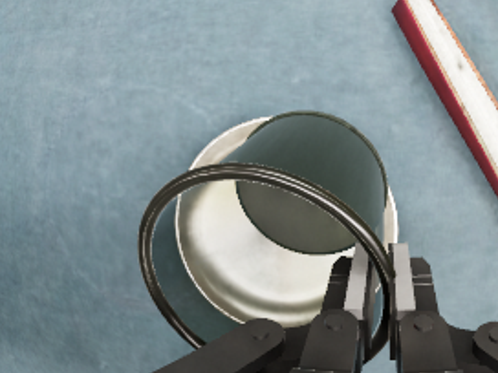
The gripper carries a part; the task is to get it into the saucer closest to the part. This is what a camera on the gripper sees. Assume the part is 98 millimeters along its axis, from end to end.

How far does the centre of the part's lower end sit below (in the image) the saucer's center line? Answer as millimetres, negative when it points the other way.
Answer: -27.1
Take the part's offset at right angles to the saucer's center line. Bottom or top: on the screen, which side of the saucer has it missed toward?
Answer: top
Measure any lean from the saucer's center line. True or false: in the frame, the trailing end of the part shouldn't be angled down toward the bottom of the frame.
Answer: True
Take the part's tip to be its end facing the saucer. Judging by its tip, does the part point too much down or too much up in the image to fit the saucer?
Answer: up
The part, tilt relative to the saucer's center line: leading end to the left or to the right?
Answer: Right
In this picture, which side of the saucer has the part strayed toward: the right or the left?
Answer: It has strayed toward the right.
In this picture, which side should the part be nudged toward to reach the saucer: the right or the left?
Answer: It should be nudged toward the left.
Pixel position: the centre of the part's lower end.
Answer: [309, 186]
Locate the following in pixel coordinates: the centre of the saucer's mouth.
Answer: [283, 229]
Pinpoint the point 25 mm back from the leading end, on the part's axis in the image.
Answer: [298, 205]
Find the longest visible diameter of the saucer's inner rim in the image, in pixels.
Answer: 217
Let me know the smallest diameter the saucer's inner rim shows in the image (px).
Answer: 207
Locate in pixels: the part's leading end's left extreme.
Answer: [236, 176]
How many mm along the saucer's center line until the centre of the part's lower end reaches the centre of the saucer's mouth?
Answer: Can't tell exactly when looking along the axis: probably 21 to 47 mm. A side view would help.
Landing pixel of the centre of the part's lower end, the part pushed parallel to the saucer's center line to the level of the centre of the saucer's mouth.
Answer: [309, 186]
